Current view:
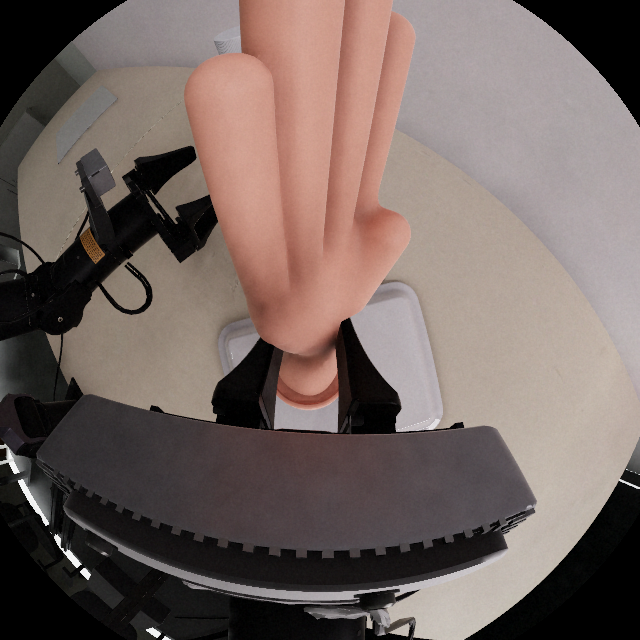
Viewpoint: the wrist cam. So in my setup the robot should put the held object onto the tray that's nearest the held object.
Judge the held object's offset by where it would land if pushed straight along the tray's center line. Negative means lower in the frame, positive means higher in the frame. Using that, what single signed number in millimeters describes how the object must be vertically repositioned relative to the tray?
-16.2 mm
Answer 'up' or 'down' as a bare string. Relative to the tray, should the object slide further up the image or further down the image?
down
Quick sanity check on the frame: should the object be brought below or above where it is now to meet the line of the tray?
Below
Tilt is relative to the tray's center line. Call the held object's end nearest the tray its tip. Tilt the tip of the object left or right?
Right
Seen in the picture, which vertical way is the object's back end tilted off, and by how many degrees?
Up, 18.4°
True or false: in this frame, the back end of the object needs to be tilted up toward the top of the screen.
False
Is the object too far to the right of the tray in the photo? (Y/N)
N
